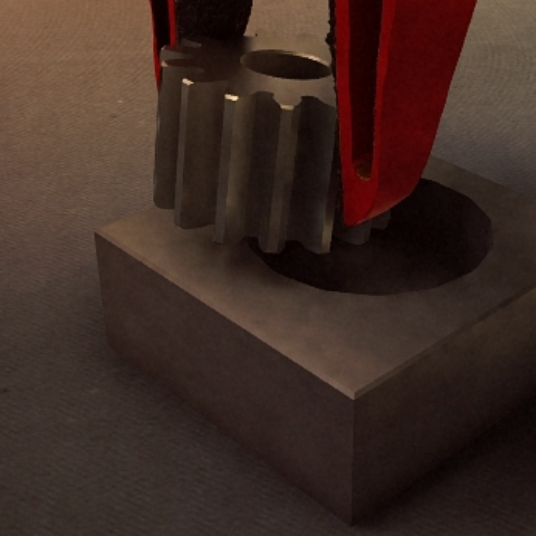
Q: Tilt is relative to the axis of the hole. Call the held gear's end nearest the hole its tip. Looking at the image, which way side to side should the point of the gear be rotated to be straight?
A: Right

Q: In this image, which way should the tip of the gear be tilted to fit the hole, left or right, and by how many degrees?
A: Right, 6 degrees

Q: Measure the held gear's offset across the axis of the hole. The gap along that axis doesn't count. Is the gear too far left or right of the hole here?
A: left

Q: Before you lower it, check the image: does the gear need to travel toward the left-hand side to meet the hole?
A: No

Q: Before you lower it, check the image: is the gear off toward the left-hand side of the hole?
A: Yes

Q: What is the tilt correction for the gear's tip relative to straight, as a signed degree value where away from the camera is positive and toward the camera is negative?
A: +4°

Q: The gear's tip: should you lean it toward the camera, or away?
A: away
